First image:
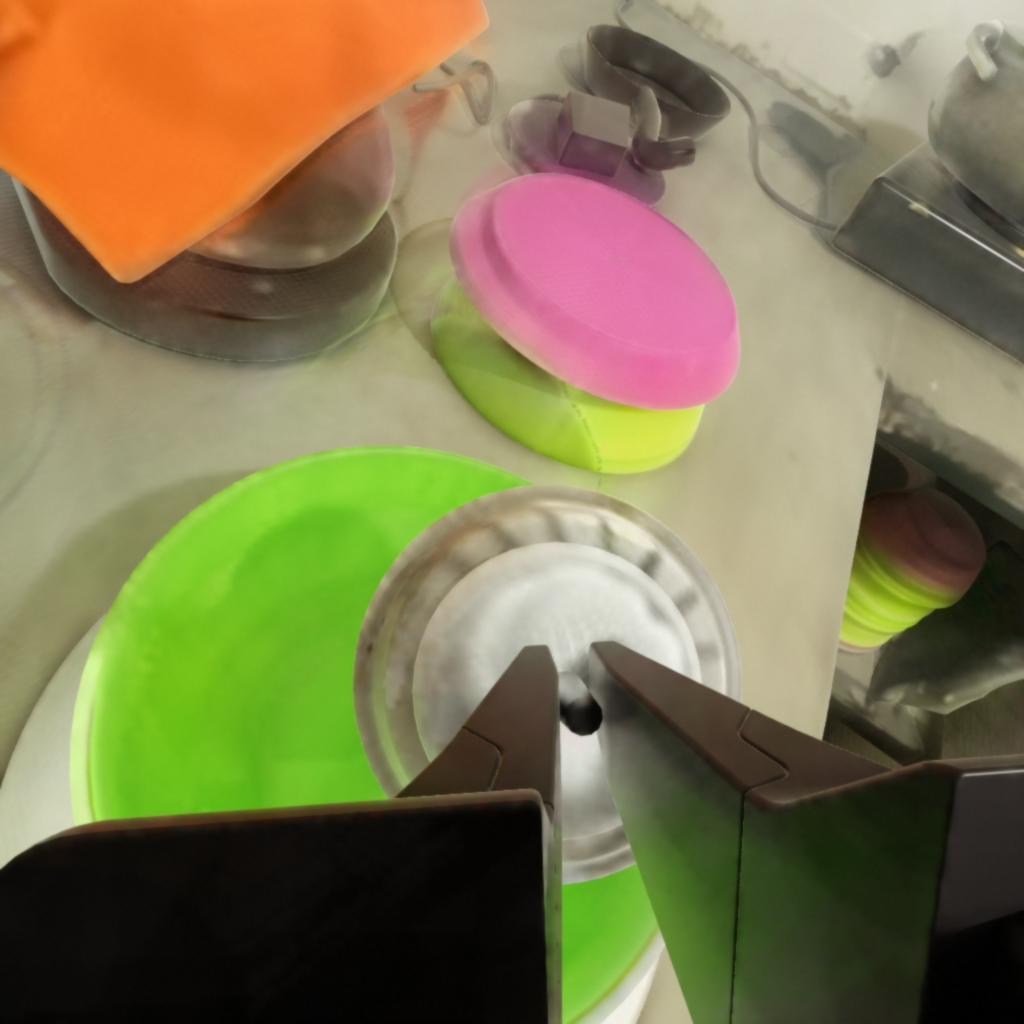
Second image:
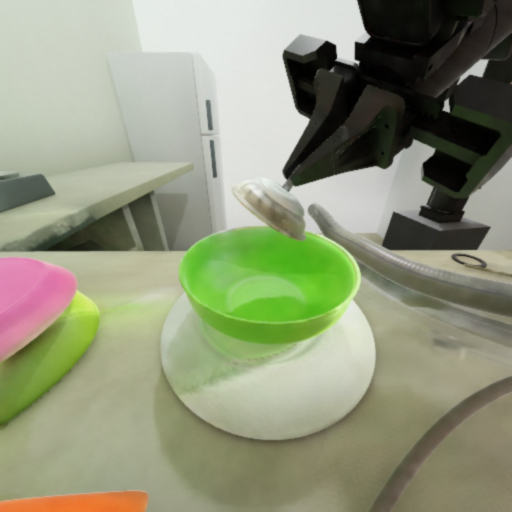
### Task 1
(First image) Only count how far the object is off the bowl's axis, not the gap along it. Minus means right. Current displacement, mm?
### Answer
-15.0 mm
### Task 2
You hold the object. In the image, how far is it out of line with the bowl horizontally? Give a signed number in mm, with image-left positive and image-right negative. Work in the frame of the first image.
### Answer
-15.0 mm
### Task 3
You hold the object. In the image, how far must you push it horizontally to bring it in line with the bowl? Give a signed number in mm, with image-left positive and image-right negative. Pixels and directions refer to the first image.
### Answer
+15.0 mm
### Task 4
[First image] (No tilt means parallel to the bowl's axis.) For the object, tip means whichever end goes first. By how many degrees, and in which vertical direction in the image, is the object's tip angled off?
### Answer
29° up
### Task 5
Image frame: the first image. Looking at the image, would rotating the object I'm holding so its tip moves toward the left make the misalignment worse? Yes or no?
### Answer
No
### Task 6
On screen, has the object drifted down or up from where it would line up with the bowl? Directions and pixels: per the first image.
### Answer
Down
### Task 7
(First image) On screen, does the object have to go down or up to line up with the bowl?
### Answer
Up
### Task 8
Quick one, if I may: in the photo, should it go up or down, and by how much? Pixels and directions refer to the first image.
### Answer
Up, 9.4 mm
